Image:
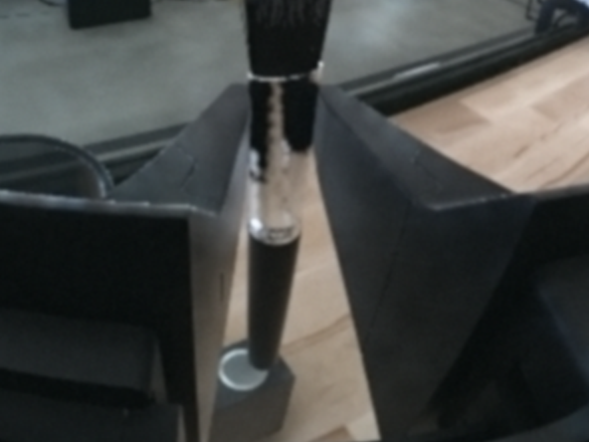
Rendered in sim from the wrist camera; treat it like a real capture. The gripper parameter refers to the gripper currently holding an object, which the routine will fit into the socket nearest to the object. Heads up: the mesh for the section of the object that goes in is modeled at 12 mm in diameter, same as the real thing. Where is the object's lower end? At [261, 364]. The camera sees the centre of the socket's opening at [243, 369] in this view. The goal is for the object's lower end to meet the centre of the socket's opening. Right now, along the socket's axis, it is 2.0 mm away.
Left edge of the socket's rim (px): [222, 367]
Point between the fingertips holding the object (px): [273, 106]
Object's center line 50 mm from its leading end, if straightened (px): [272, 280]
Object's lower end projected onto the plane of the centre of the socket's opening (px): [261, 366]
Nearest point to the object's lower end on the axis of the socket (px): [243, 366]

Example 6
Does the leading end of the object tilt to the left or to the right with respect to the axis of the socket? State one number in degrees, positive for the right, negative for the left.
1

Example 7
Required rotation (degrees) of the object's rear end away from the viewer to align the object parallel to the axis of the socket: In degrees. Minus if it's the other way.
1

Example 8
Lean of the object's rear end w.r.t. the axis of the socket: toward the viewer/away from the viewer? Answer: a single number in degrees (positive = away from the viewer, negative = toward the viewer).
-1
